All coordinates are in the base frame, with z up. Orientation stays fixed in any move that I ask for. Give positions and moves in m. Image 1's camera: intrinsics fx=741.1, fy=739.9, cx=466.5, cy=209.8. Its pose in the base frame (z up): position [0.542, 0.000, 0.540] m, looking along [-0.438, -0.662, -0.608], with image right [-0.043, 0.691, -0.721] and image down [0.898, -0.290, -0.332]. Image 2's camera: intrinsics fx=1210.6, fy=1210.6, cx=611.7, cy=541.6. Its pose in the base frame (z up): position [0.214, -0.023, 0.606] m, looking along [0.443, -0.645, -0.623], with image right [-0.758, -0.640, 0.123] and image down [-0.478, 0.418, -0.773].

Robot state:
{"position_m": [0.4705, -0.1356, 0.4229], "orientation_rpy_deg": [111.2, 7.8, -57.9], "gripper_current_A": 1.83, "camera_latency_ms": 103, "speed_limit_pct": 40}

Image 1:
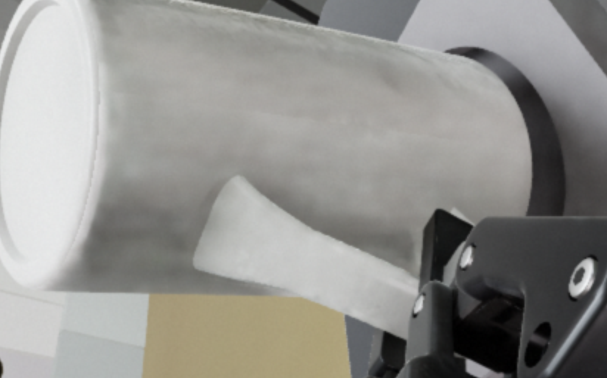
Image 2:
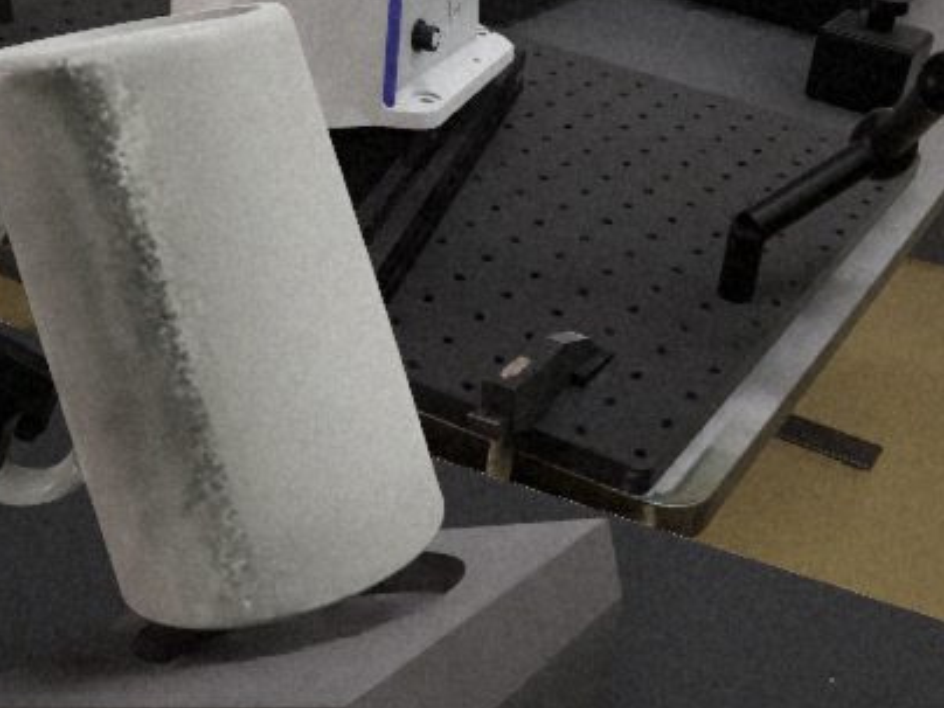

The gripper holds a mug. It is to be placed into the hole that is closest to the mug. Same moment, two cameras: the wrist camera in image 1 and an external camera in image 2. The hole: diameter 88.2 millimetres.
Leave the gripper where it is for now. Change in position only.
[0.0000, 0.0000, 0.0000]
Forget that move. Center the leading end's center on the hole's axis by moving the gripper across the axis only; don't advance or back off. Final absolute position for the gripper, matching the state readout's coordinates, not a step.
[0.4705, -0.1359, 0.4229]
